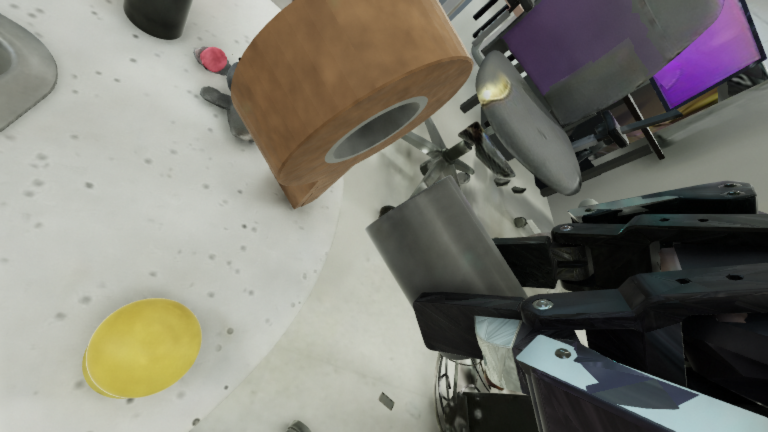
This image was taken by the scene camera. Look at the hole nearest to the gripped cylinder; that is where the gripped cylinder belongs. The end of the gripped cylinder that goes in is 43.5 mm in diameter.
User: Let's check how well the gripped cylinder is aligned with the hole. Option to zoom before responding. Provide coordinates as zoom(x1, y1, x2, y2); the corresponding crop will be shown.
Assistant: zoom(200, 30, 530, 360)
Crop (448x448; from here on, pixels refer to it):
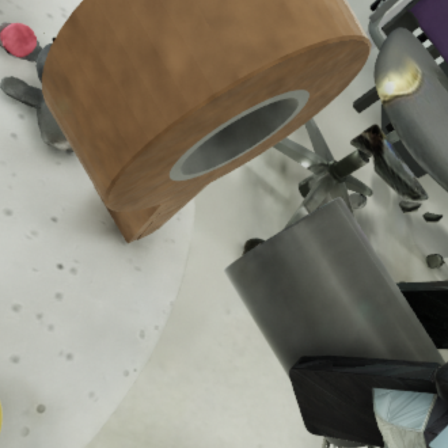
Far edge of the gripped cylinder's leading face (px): (282, 234)
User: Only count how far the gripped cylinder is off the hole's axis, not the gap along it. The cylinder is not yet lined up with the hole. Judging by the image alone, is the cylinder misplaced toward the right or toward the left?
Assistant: Toward the left
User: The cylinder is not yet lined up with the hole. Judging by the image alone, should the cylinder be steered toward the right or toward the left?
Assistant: Toward the right
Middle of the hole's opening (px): (239, 139)
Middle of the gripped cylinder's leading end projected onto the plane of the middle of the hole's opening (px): (227, 141)
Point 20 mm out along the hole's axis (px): (270, 191)
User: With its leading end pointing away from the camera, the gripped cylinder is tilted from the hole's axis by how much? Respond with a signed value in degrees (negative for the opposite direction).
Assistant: 3
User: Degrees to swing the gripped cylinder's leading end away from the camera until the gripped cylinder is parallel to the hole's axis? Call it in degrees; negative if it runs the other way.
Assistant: -3
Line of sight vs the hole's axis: 77 degrees
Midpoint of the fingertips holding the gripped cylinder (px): (332, 349)
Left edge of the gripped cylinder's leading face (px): (223, 269)
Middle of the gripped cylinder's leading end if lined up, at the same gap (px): (290, 227)
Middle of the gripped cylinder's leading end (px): (281, 233)
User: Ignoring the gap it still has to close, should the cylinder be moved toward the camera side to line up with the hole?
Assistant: No
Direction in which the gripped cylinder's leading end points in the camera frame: [-0.53, -0.85, 0.03]
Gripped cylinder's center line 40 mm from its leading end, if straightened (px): (344, 342)
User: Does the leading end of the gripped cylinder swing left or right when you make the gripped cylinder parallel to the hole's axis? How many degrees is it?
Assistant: Right, 2 degrees
